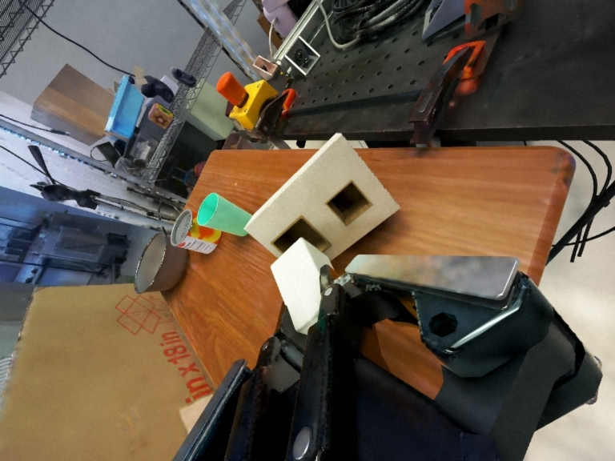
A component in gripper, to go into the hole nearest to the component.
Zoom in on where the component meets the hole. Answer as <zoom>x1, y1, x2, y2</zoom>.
<zoom>220, 180, 370, 330</zoom>
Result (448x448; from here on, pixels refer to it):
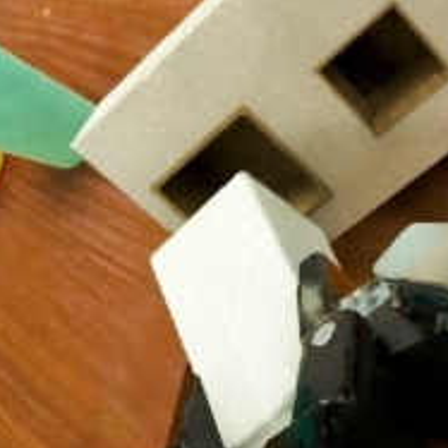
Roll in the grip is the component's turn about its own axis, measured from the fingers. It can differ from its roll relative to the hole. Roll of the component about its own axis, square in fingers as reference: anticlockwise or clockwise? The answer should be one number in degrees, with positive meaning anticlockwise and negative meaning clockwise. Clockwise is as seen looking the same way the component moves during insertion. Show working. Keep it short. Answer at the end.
Across its leading end, its midline runs from (193, 282) to (284, 198)
Square in the fingers, that would run from (192, 282) to (284, 198)
So it's rolled about 1° anticlockwise
Answer: +1
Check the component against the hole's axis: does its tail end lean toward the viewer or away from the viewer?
away
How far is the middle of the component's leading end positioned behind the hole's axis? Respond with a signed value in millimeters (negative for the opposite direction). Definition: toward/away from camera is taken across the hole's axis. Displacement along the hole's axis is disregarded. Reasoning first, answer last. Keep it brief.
Leading end at (237, 241), hole at (242, 191)
Gap along the axis ≈ 19.8 mm
Pushed straight in, it lands at (241, 204)
Its miss has a component of 13.1 px away from the viewer
Scale that way ≈ 2.92 px/mm
Offset = 13.1 / 2.92 = 4.5 mm
Answer: +4.5
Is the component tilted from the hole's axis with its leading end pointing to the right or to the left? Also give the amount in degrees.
left, 20°
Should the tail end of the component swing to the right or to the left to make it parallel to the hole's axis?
left
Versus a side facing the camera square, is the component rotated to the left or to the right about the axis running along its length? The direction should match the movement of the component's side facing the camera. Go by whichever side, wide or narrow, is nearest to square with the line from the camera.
left
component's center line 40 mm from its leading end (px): (290, 358)
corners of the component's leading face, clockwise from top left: (146, 257), (241, 166), (321, 226), (234, 304)
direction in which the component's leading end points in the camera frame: [-0.32, -0.54, 0.78]
